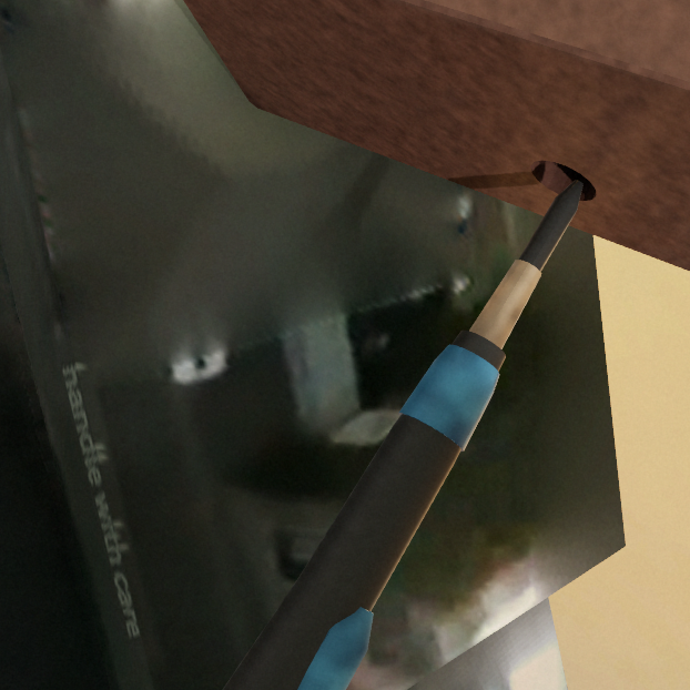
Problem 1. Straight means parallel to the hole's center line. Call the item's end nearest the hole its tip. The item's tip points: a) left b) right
b

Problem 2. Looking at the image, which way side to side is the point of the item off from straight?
Right

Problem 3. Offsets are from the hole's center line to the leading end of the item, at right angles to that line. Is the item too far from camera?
No

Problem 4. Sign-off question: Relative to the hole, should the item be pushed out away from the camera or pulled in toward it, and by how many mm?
Out away from the camera, 6.2 mm

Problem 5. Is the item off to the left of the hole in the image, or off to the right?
It's off to the right.

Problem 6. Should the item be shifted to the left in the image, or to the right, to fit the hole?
It should be shifted to the left.

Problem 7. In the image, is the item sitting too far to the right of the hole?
Yes
